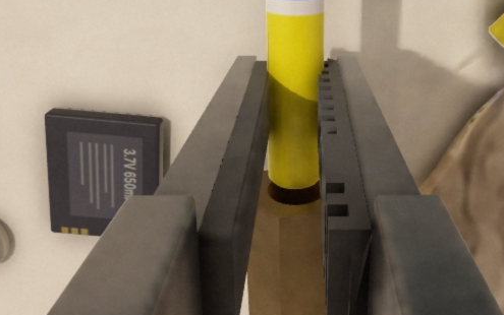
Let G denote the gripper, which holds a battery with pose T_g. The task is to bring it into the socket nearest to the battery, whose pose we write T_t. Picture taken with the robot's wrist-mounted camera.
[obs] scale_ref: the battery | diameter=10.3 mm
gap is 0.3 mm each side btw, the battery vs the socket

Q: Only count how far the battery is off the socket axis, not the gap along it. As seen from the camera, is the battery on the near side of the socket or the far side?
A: far

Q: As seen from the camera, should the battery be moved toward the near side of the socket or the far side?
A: near

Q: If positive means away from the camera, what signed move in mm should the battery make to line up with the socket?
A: -2.0 mm
